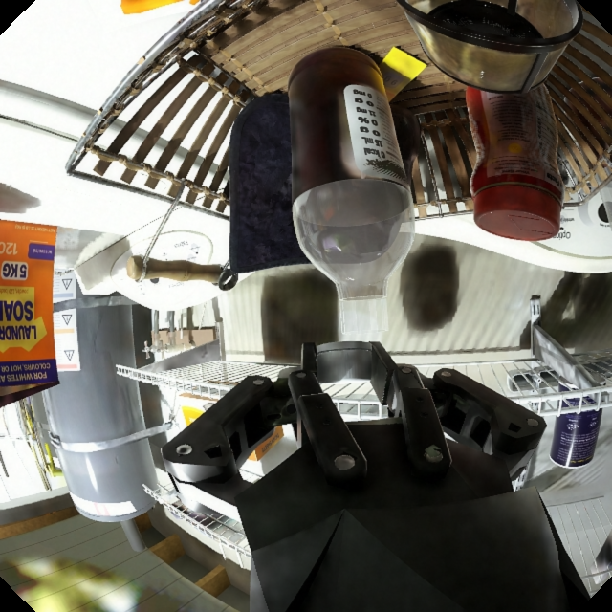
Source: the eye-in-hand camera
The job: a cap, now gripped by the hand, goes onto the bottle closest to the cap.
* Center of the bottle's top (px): (364, 331)
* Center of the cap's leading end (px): (343, 346)
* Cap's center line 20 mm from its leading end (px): (345, 381)
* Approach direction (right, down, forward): [-0.07, -1.00, 0.04]
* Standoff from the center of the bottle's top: 7.4 mm
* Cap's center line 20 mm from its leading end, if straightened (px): (345, 380)
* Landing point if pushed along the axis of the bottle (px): (343, 332)
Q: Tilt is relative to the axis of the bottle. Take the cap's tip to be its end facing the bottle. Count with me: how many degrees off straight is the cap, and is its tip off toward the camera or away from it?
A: 15 degrees, away from the camera.
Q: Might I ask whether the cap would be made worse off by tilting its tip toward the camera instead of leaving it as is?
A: No
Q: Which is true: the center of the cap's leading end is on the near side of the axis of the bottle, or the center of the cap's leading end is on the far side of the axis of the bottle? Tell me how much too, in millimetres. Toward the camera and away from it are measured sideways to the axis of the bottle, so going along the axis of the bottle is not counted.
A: Hard to tell from this view: probably between 8.0 mm to the near side and 22.0 mm to the far side. A closer look or another angle would help.
